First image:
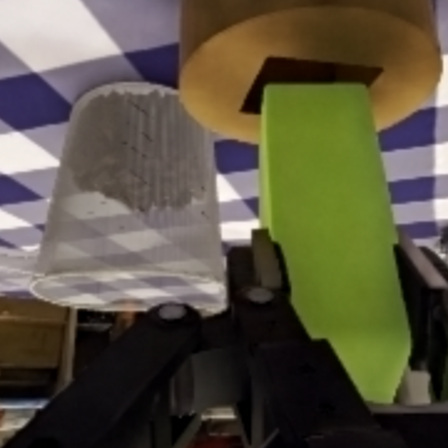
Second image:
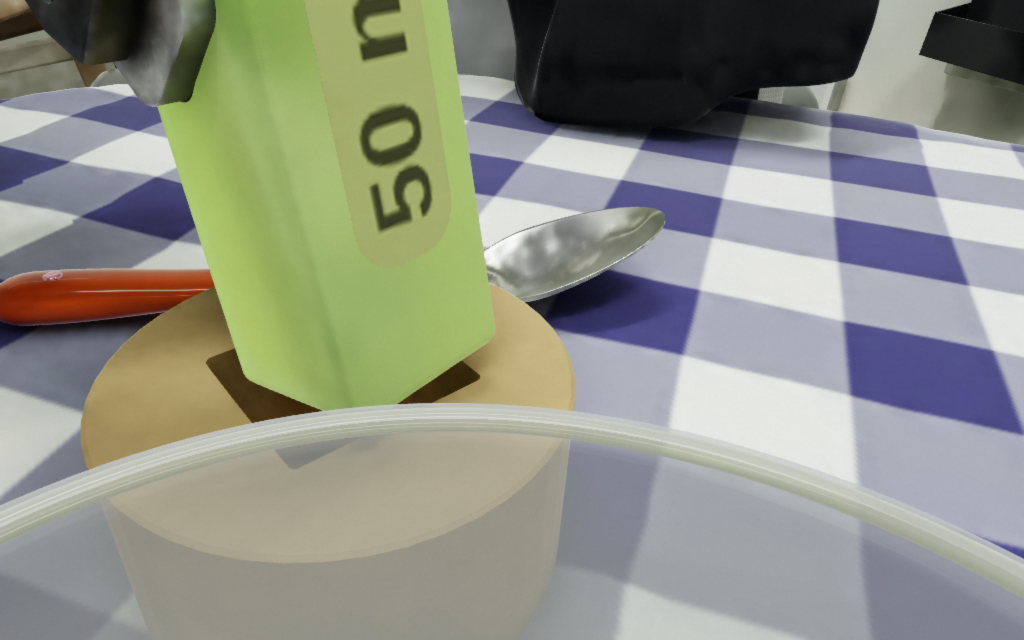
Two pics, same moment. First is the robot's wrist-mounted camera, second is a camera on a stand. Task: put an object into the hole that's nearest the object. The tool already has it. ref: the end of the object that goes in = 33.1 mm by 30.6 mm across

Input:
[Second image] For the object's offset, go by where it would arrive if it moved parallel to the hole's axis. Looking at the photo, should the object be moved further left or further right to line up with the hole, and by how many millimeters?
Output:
Further left, 5.6 mm

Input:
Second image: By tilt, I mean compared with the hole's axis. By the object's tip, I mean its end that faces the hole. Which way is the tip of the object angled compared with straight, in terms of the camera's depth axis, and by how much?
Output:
Toward the camera, 9°

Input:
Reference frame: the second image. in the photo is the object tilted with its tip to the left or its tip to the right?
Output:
right

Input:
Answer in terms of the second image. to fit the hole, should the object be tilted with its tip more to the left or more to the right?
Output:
left

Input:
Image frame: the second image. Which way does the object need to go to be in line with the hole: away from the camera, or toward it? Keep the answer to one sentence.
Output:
It needs to go away from the camera.

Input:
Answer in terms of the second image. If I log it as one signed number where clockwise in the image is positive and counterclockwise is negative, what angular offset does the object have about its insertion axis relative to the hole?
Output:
-11°
